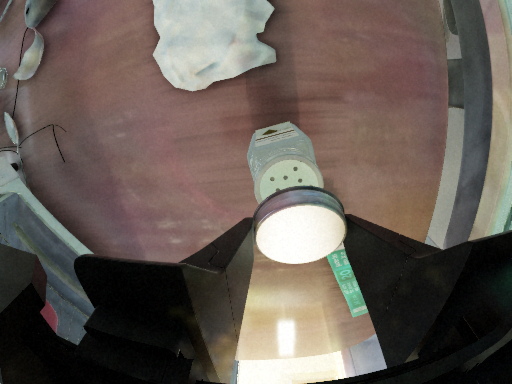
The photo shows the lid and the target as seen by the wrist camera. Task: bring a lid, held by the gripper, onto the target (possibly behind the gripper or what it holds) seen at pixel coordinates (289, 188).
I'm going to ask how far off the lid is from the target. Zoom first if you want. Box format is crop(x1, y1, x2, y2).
crop(200, 80, 390, 270)
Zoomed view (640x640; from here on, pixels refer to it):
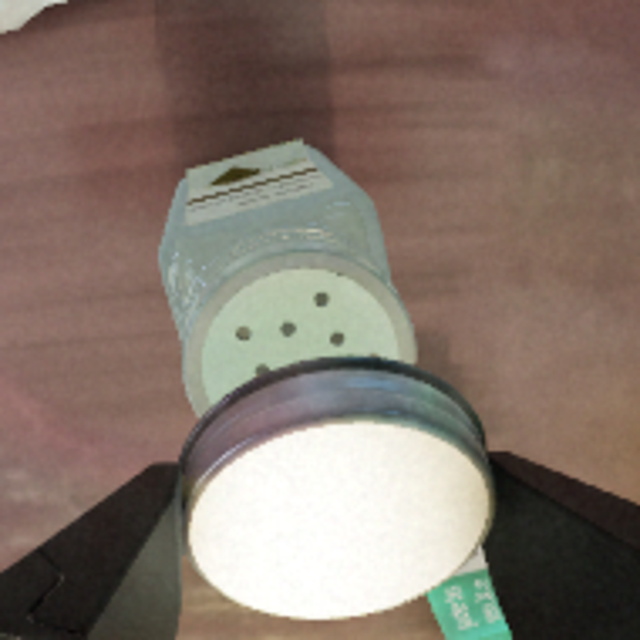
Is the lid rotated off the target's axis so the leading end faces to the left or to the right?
Right
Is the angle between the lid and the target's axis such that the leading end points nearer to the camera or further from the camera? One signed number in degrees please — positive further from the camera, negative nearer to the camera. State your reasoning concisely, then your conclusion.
If it were straight, the lid would be seen about 33° from end-on
It's seen about 47° from end-on
Its back end leans 47 - 33 = 14° further from the camera, so its leading end points nearer to the camera
Final answer: -14
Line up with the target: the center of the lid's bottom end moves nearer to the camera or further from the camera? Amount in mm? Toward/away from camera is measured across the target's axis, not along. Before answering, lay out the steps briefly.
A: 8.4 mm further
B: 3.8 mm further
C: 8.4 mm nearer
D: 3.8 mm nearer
Leading end at [333, 477], target at [302, 366]
Gap along the axis ≈ 21.6 mm
Pushed straight on, it lands at [315, 410]
Its miss has a component of 45.8 px further from the camera
Scale that way ≈ 5.44 px/mm
Offset = 45.8 / 5.44 = 8.4 mm
Final answer: C
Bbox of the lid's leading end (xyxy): [177, 352, 485, 571]
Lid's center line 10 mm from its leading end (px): [340, 531]
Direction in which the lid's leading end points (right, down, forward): [0.04, -0.63, 0.78]
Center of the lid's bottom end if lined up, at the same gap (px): [319, 428]
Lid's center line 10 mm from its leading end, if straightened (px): [343, 517]
